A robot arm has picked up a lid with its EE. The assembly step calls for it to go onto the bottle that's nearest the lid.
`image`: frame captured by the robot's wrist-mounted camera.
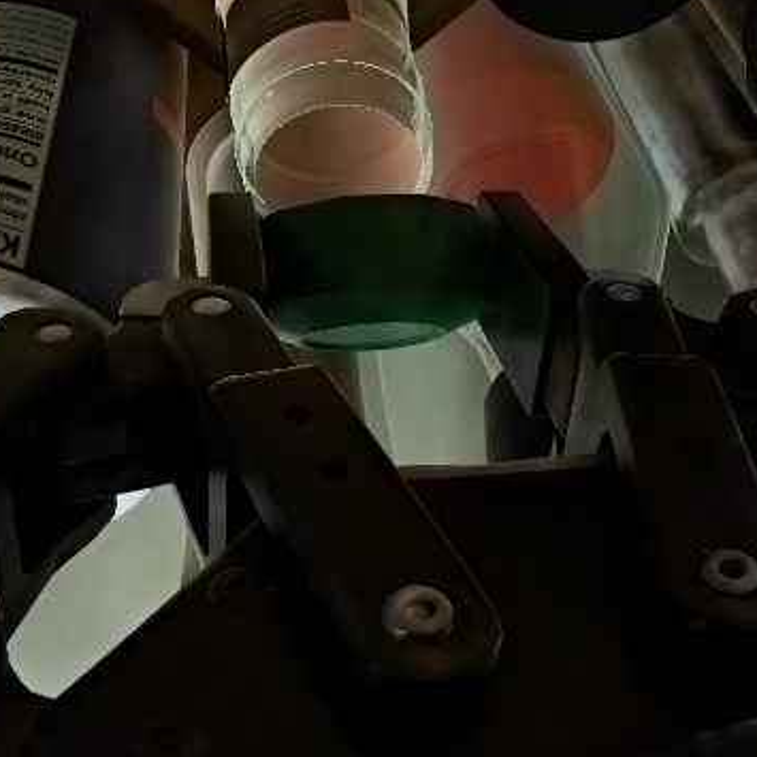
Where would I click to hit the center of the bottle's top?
[339, 175]

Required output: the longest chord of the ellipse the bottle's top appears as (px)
192 px

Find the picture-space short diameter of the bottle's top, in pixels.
146 px

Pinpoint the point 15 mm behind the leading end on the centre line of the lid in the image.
[370, 322]

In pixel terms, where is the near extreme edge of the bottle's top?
[326, 98]

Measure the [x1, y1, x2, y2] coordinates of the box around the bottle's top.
[243, 98, 433, 244]

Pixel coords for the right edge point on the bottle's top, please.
[434, 161]

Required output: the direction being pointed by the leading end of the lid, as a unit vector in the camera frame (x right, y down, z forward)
[-0.03, -0.94, 0.34]

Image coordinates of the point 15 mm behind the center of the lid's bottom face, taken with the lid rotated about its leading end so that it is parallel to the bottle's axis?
[374, 300]

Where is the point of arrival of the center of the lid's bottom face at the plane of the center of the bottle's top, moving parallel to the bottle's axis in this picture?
[352, 159]

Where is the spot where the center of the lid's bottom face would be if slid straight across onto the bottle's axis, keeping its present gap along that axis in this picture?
[349, 250]

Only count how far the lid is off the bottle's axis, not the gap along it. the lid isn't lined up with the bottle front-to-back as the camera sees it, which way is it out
forward, toward the camera

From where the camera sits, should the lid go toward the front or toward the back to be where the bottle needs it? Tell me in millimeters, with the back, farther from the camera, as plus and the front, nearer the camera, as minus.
+3.4 mm

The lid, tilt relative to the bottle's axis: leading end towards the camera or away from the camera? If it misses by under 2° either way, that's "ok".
towards

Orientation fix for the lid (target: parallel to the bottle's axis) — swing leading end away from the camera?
yes

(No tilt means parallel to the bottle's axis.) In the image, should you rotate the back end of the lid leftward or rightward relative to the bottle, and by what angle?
Rightward, 4°

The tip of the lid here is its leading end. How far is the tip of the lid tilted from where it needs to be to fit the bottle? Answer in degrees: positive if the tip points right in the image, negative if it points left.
+4°

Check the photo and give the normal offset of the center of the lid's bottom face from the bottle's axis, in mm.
4.4 mm
